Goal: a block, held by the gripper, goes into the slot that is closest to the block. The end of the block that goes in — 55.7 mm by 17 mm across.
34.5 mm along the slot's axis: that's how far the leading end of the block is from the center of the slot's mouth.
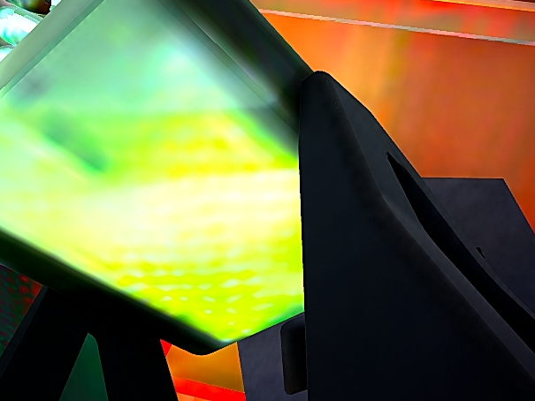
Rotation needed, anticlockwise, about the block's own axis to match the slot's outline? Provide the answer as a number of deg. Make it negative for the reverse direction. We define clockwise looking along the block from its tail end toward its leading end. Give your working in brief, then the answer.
Across its leading end, its midline runs from (204, 324) to (428, 215)
Matched to the slot, that would run from (204, 328) to (427, 211)
So it's rolled about 2° clockwise
=> 2

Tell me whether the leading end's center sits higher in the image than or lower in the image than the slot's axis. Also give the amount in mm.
higher, 0.9 mm

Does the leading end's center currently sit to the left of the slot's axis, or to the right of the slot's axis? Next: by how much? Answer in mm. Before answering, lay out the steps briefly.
Leading end at (303, 276), slot at (380, 322)
Gap along the axis ≈ 34.5 mm
Pushed straight in, it lands at (365, 321)
Its miss has a component of 14.9 px to the left
Scale that way ≈ 3.97 px/mm
Offset = 14.9 / 3.97 = 3.8 mm
=> left, 3.8 mm

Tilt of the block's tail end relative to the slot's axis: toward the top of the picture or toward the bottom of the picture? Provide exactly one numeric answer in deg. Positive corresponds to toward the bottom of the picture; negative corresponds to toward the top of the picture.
-9

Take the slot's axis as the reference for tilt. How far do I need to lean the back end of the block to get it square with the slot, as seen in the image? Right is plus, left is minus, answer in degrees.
10°

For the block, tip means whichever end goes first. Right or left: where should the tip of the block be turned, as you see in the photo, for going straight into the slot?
left
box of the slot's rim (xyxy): [281, 251, 497, 390]
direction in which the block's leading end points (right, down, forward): [0.63, 0.52, 0.58]
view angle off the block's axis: 46°
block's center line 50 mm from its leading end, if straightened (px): (133, 149)
